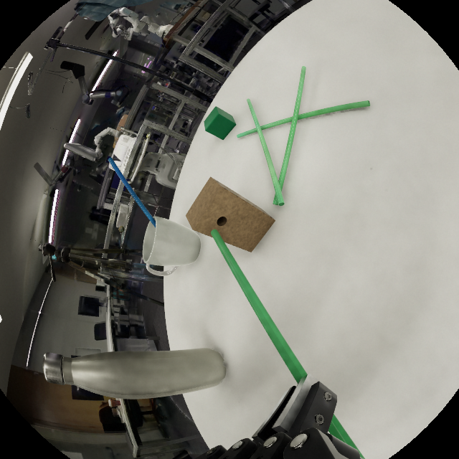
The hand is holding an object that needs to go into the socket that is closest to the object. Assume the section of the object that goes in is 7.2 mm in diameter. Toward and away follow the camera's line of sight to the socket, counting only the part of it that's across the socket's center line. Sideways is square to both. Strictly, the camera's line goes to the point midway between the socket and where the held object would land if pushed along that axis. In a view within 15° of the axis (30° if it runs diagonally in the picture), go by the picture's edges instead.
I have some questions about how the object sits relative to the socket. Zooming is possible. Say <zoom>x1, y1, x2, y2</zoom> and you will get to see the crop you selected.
<zoom>150, 170, 250, 270</zoom>
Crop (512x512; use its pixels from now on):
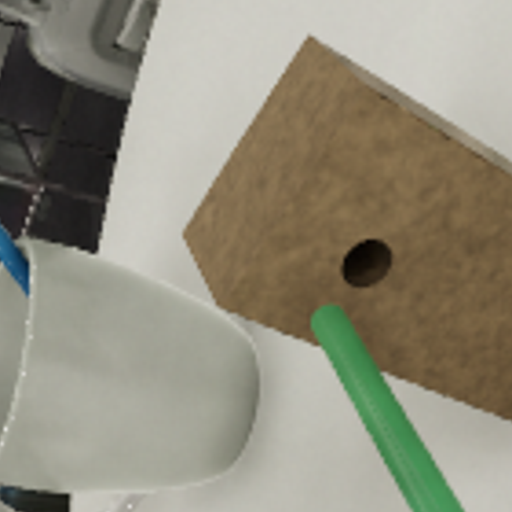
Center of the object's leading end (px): [328, 320]
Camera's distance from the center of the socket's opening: 20.1 cm
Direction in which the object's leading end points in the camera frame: [-0.37, -0.52, 0.78]
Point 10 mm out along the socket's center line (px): [386, 288]
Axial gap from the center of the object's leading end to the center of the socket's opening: 9.0 mm
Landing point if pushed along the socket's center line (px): [312, 296]
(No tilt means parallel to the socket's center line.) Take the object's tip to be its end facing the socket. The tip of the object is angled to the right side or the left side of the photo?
It is angled to the right side.
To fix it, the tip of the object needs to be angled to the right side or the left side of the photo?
It needs to be angled to the left side.
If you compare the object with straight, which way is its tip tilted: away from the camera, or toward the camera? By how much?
Away from the camera, 2 degrees
